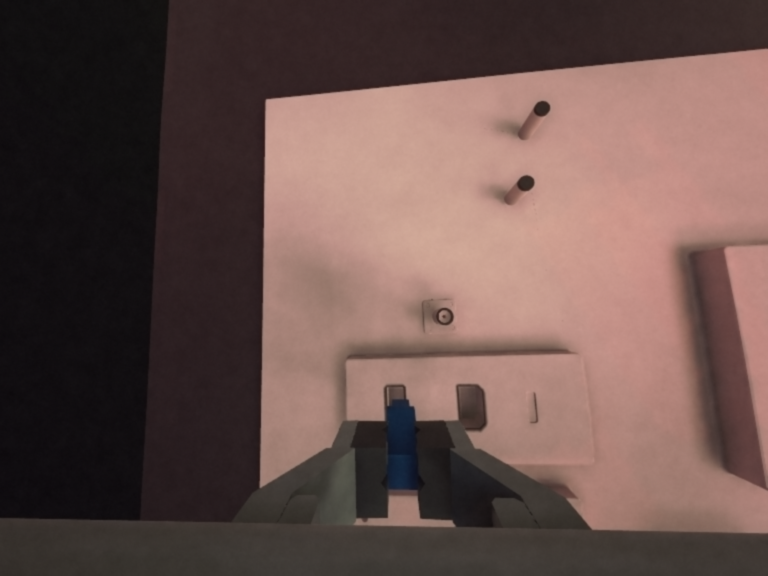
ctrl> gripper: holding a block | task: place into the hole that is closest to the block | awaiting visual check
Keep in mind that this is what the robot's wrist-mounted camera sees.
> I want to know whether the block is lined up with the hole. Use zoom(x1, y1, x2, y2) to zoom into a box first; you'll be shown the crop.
zoom(310, 310, 490, 490)
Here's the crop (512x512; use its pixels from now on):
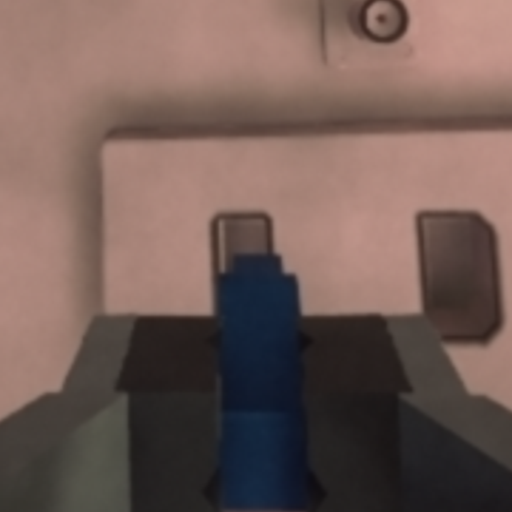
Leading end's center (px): (260, 320)
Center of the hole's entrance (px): (244, 279)
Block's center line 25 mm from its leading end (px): (266, 454)
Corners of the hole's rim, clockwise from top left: (217, 220), (266, 219), (271, 339), (222, 339)
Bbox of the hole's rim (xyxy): [217, 219, 271, 339]
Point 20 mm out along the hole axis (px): (240, 331)
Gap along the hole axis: 30.2 mm
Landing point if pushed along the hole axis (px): (261, 245)
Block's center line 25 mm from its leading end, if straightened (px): (258, 433)
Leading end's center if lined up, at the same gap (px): (238, 365)
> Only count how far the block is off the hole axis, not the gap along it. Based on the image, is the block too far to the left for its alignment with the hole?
No
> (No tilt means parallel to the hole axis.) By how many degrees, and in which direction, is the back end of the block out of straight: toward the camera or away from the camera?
4°, away from the camera
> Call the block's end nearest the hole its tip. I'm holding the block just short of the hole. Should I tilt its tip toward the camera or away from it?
Away from the camera.
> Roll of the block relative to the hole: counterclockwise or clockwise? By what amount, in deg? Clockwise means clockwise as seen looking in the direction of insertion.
0°
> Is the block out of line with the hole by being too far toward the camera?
Yes
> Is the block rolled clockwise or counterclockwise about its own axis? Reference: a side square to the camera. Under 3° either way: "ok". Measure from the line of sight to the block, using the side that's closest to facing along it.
ok
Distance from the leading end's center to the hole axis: 6.5 mm
